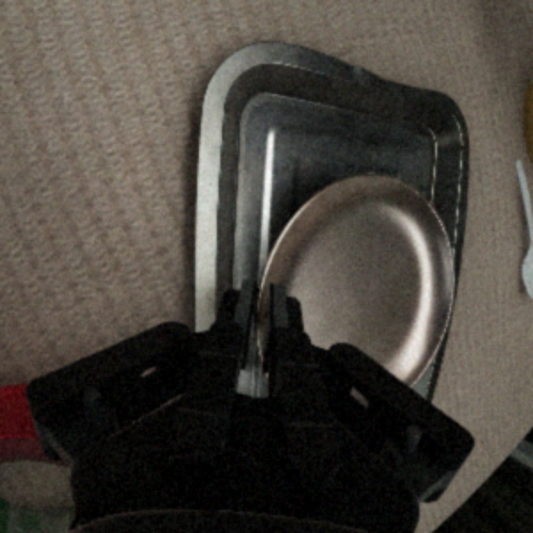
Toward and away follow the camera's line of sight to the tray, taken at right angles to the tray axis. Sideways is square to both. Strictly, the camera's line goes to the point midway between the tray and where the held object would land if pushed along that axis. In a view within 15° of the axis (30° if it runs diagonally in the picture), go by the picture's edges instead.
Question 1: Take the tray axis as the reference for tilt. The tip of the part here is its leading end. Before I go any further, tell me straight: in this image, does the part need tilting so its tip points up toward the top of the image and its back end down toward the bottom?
Yes
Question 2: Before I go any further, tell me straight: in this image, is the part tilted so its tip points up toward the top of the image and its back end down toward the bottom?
No
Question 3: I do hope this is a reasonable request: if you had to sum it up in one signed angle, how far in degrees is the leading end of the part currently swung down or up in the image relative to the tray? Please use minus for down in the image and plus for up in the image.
-4°
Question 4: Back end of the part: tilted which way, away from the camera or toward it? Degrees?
Toward the camera, 2°
